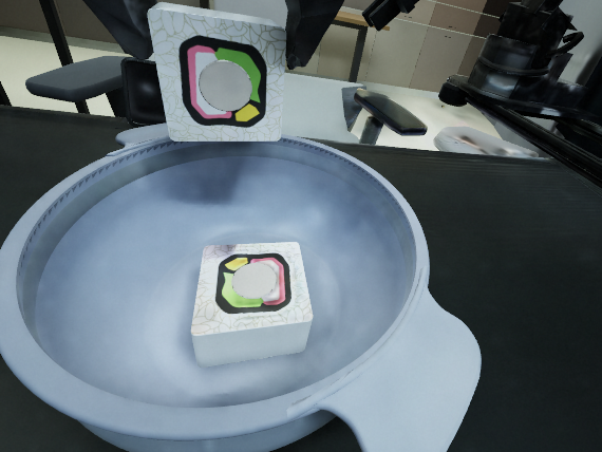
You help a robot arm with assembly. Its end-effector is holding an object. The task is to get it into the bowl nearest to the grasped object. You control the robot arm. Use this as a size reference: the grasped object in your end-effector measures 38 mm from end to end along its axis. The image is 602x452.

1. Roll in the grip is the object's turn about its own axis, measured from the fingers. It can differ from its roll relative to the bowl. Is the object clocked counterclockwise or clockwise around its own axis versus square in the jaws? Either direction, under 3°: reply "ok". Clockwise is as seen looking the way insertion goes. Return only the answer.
Counterclockwise
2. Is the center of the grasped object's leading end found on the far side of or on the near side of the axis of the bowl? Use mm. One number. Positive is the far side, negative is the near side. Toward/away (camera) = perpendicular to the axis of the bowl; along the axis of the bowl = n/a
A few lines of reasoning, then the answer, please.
Bottom at (227, 129), bowl at (253, 209)
Gap along the axis ≈ 12.6 mm
Pushed straight in, it lands at (228, 158)
Its miss has a component of 50.1 px to the far side
Scale that way ≈ 1.51 px/mm
Offset = 50.1 / 1.51 = 33.2 mm
Final answer: 33.2
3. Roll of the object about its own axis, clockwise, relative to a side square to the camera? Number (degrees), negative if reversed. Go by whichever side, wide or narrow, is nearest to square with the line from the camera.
-3
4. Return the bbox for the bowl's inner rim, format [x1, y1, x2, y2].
[15, 134, 413, 405]
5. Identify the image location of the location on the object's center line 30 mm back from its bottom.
(222, 42)
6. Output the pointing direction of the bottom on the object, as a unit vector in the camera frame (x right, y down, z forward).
[-0.16, 0.81, 0.56]
